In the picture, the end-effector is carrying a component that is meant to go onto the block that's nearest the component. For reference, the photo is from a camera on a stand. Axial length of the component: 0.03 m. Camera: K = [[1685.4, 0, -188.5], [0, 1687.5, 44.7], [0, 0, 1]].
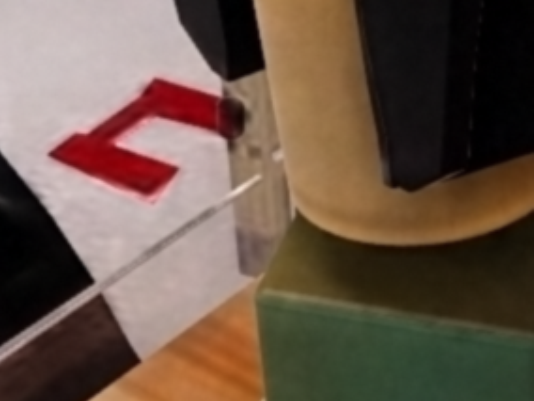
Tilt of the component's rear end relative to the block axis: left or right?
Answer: Left
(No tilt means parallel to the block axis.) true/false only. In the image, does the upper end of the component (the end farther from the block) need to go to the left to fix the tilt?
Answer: false
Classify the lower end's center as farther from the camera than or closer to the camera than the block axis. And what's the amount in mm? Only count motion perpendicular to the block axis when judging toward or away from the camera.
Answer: 0.2 mm farther
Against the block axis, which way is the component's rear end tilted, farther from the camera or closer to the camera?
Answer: Farther
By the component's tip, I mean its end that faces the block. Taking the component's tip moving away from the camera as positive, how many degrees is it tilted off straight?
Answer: -3°
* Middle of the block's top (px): [421, 242]
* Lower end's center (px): [421, 176]
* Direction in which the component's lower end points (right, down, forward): [0.27, 0.88, 0.38]
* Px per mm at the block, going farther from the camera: 5.3
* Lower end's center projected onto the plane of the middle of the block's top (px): [424, 241]
